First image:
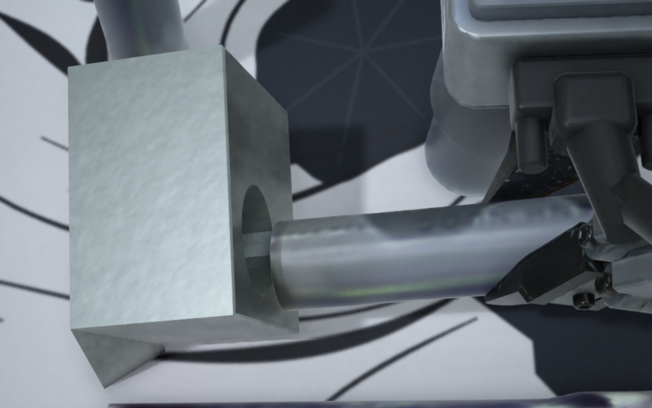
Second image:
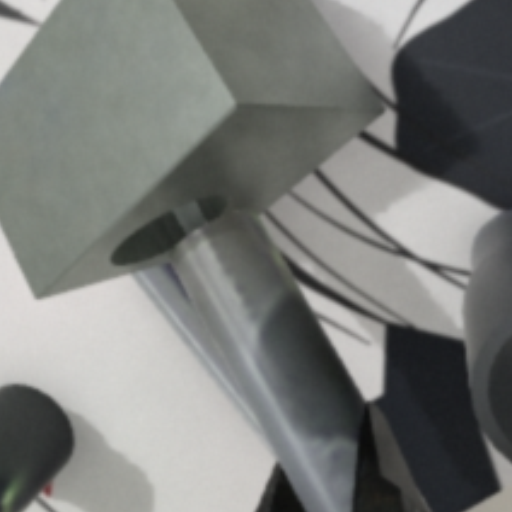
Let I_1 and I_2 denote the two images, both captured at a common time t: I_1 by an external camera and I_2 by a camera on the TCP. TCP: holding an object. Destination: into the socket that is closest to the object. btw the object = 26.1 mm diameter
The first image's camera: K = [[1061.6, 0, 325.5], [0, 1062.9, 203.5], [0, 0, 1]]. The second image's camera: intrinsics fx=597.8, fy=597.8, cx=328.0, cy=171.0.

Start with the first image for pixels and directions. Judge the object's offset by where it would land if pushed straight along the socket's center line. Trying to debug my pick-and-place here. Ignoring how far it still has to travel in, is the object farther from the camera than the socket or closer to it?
Farther

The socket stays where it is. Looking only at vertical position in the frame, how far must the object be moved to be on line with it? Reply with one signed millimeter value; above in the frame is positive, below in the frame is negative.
+8 mm

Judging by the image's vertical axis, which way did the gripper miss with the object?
Down
